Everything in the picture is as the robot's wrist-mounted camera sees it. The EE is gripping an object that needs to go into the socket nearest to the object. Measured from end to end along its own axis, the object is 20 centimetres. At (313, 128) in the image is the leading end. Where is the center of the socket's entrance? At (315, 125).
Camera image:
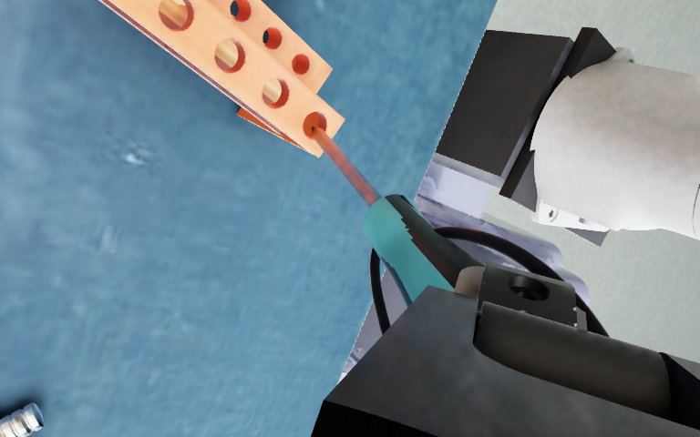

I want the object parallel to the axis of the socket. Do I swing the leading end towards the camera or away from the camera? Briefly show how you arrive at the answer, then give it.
Leading end at (313, 128)
50 mm back along its center line: (346, 168)
If it were straight, that would be at (377, 156)
The difference has a component of 20.1 px towards the camera
At about 2.06 px/mm, that's 20.1 / 2.06 = 9.8 mm
Its back end leans asin(9.8 / 50) = 11° that way, so its leading end points away from the camera
Answer: Towards
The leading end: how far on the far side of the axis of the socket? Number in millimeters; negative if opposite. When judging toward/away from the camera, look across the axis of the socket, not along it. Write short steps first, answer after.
Leading end at (313, 128), socket at (315, 125)
Gap along the axis ≈ 0.8 mm
Pushed straight in, it lands at (312, 128)
Its miss has a component of 1.6 px towards the camera
Scale that way ≈ 1.86 px/mm
Offset = 1.6 / 1.86 = 0.9 mm
Answer: -0.9
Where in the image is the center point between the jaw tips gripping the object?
(493, 379)
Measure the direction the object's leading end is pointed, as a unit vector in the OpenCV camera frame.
[-0.31, -0.45, 0.84]
